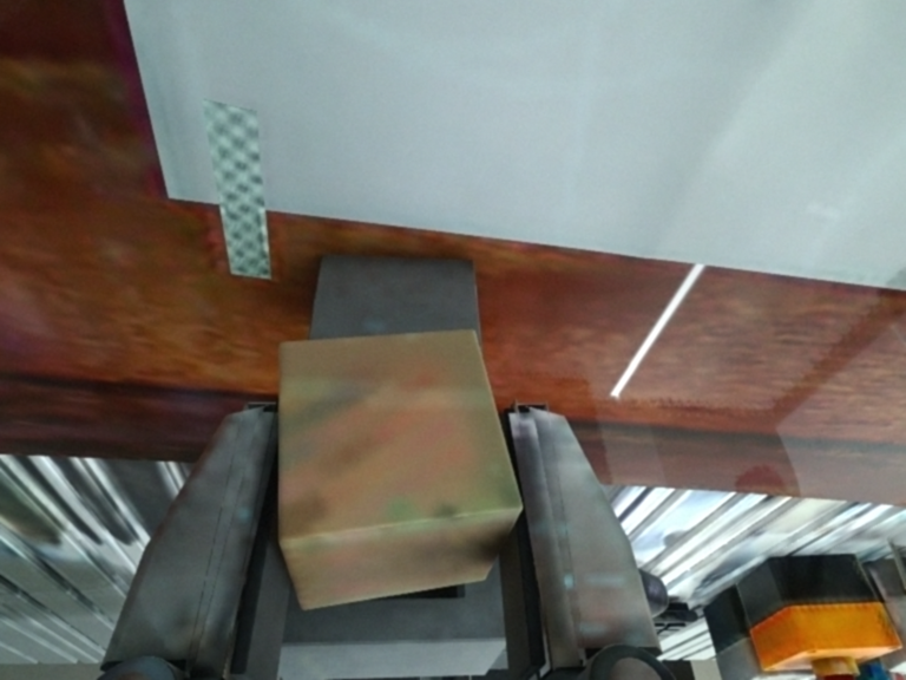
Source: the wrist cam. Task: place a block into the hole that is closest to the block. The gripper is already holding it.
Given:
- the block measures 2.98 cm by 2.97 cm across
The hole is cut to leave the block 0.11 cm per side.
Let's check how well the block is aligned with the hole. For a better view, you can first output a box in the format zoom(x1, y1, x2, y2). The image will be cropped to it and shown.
zoom(140, 260, 560, 680)
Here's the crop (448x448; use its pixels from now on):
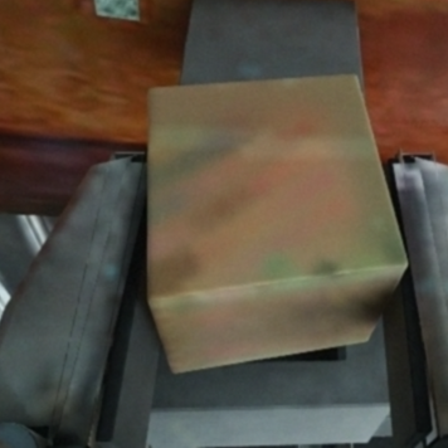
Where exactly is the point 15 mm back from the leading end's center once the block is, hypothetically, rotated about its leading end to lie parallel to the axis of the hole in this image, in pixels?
(262, 221)
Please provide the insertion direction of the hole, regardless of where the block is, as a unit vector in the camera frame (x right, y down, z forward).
[-0.09, 0.64, 0.76]
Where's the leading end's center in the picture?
(262, 263)
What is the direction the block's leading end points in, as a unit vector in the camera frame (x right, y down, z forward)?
[-0.12, 0.63, 0.77]
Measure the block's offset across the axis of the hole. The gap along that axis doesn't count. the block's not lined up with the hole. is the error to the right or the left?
to the left
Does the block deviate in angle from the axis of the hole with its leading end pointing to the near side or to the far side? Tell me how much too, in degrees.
1° to the far side
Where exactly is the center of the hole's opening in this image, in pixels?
(266, 280)
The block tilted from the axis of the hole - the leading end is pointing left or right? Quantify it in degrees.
2° left
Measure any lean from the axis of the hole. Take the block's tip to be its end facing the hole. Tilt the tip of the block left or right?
Right
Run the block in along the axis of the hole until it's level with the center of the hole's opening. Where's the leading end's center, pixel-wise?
(262, 319)
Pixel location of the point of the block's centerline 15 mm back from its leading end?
(264, 222)
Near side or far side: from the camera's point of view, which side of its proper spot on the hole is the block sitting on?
Near side
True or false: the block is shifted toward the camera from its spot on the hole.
True
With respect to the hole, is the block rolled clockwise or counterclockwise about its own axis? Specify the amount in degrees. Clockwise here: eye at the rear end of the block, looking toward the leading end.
9° counterclockwise
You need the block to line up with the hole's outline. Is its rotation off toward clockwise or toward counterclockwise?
It's off toward counterclockwise.
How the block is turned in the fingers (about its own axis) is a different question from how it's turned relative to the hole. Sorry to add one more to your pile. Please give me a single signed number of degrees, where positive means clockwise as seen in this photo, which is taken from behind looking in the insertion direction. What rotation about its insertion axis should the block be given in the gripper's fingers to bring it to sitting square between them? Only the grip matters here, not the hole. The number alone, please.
9
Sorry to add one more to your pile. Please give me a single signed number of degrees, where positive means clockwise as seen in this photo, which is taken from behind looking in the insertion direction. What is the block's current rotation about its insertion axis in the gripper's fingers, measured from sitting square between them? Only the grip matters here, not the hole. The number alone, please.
-9
